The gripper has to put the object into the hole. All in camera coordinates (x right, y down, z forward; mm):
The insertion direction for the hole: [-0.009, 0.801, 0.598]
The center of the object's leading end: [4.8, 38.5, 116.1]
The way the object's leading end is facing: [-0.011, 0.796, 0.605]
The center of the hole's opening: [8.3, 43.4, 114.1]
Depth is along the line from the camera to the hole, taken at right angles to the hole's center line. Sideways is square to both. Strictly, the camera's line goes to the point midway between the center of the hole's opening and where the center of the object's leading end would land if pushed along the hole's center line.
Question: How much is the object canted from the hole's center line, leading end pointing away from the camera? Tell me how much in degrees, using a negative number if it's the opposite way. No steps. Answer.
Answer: 0
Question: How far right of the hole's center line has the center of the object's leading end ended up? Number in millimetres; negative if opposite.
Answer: -4
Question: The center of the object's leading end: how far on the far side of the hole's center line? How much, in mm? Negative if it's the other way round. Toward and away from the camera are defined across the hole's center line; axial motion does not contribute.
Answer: 4
